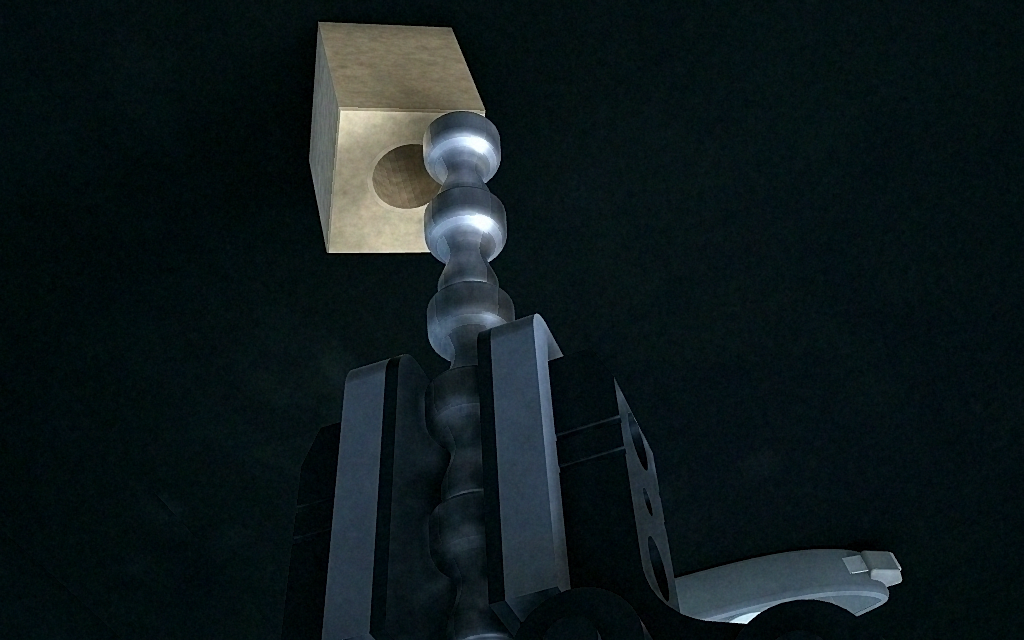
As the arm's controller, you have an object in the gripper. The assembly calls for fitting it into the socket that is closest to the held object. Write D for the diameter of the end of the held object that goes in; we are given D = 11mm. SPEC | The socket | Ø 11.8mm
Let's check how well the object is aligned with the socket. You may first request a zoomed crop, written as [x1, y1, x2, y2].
[250, 0, 710, 460]
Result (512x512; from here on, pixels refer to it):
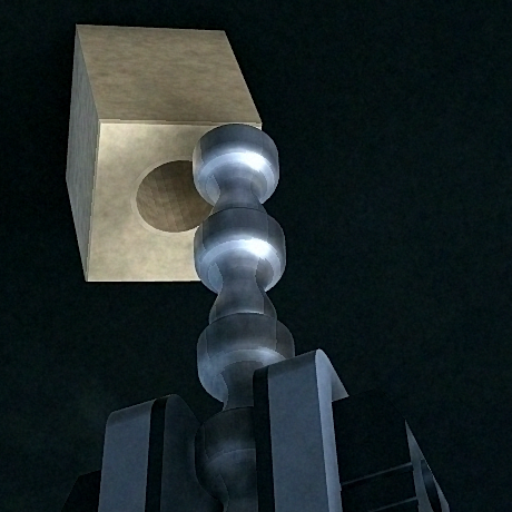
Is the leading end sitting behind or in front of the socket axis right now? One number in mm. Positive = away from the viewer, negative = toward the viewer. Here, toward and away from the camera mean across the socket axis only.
-10.2
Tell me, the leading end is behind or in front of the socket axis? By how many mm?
In front, 10.2 mm
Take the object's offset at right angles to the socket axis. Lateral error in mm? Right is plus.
8.9 mm
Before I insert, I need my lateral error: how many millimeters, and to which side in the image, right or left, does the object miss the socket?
8.9 mm, right
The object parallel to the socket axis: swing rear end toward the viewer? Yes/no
Yes
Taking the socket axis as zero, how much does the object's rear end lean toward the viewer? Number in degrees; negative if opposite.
-4
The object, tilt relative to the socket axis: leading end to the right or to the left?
Right
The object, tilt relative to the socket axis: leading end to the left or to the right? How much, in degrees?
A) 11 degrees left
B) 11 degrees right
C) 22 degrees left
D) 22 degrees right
B
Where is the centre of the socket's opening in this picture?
(178, 197)
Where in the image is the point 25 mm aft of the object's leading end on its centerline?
(241, 293)
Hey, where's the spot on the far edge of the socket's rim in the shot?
(190, 229)
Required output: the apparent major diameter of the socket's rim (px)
85 px
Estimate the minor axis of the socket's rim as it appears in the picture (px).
70 px
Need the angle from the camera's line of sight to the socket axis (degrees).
35 degrees
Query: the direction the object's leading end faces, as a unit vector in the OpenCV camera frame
[-0.06, -0.73, 0.68]
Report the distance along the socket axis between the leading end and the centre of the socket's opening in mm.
9.9 mm
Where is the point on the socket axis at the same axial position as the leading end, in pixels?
(190, 238)
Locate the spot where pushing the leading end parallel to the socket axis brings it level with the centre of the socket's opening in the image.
(220, 116)
